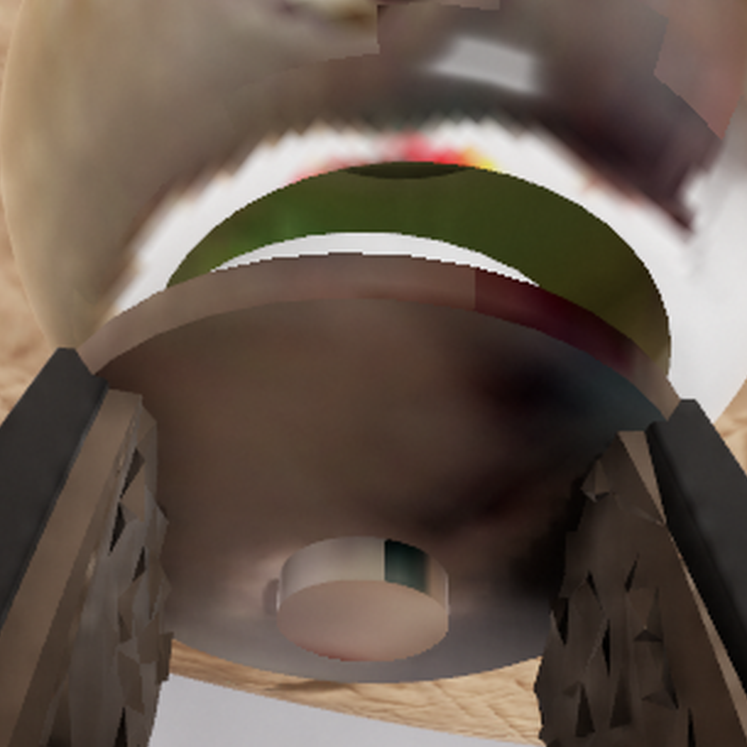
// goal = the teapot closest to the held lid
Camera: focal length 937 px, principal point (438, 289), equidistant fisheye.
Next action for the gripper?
Move the held lid 3.2 mm right and 1.9 mm to the near side. Then push it straight in.

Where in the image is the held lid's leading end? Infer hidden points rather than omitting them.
(369, 419)

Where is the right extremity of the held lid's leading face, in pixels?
(600, 420)

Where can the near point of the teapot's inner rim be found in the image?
(416, 159)

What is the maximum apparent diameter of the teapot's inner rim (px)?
522 px

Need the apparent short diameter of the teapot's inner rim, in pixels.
377 px

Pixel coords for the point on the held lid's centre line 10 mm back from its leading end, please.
(365, 529)

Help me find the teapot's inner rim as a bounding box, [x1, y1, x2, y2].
[147, 160, 668, 539]

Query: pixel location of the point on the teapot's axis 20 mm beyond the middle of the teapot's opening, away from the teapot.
(417, 618)

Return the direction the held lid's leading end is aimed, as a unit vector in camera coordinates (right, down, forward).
[-0.02, -0.65, 0.76]

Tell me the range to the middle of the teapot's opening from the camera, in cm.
7.0 cm

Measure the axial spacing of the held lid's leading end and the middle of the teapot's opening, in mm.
1.6 mm

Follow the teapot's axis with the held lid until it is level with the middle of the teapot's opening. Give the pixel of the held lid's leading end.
(369, 404)

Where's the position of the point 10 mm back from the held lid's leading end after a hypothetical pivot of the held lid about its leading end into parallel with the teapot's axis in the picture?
(367, 527)
